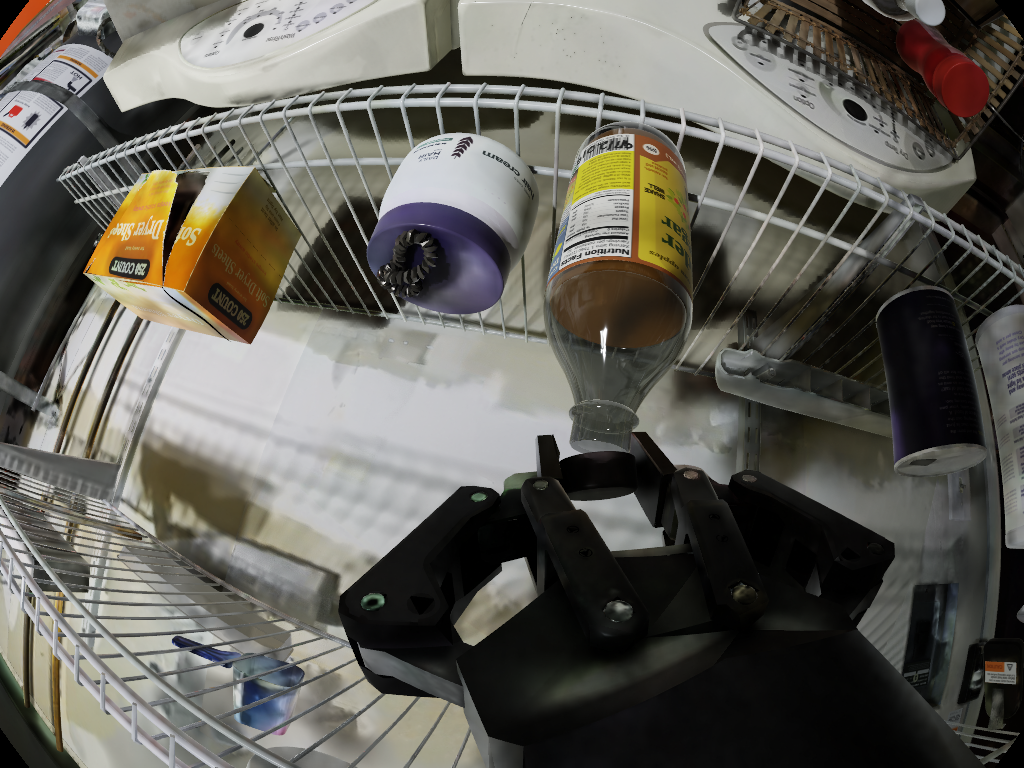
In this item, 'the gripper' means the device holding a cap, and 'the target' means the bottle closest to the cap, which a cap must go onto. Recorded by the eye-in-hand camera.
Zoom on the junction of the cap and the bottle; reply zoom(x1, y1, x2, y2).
zoom(520, 410, 640, 530)
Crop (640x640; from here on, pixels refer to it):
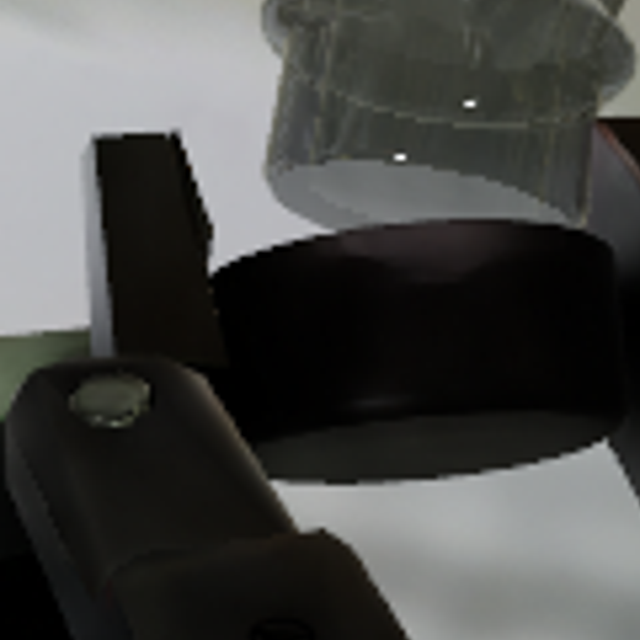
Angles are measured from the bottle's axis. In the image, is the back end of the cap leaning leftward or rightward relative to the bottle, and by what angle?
Rightward, 15°
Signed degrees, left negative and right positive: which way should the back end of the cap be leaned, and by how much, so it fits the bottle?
-15°
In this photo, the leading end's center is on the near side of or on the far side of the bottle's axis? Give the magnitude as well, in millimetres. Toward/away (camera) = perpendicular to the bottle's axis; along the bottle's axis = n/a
5.8 mm to the near side
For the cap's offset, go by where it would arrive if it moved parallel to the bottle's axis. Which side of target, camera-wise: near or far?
Near.
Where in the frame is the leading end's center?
[406, 276]
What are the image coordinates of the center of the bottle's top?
[418, 213]
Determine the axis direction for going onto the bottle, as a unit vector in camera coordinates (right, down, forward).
[0.23, -0.89, 0.38]
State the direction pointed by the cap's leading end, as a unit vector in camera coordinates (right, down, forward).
[-0.02, -0.91, 0.42]
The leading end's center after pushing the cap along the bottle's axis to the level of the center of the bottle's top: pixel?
[421, 190]
